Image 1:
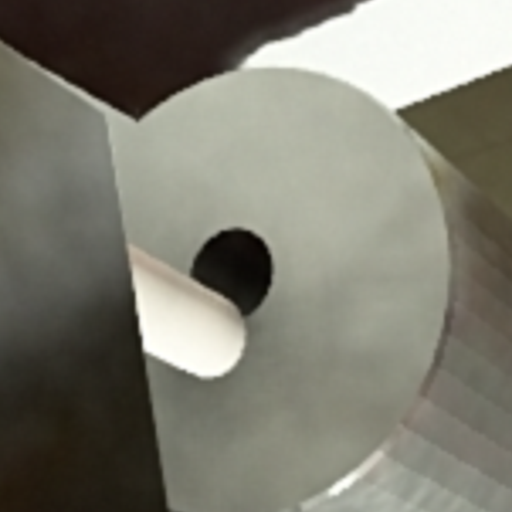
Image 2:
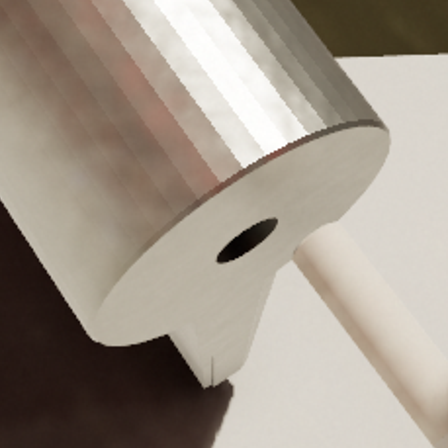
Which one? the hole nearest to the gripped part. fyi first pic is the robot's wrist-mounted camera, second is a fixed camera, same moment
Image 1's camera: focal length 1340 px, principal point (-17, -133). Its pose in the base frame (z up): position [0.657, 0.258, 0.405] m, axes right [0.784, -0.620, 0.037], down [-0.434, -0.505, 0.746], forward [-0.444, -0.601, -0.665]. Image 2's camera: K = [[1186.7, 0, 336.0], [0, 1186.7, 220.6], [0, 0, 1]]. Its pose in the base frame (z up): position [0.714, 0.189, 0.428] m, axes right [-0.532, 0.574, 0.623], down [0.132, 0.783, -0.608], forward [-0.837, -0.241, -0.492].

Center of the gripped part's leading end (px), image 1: (212, 337)
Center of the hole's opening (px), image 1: (230, 274)
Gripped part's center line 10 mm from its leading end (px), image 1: (150, 305)
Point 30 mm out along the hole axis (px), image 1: (36, 151)
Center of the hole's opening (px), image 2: (247, 240)
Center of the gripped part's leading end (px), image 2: (314, 239)
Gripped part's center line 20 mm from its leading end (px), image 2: (423, 381)
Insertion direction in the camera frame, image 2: [-0.57, -0.78, 0.24]
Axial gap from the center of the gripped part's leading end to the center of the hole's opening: 5.7 mm
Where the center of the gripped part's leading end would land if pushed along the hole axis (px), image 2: (286, 200)
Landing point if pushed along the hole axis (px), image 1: (245, 356)

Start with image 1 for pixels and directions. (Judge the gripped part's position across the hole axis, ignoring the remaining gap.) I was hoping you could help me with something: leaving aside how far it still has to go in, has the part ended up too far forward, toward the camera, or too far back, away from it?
forward

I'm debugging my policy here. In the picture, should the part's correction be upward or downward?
Upward

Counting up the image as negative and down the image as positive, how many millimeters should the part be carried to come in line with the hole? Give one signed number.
-5.5 mm

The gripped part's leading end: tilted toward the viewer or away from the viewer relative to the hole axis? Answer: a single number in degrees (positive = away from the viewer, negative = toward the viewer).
1.9
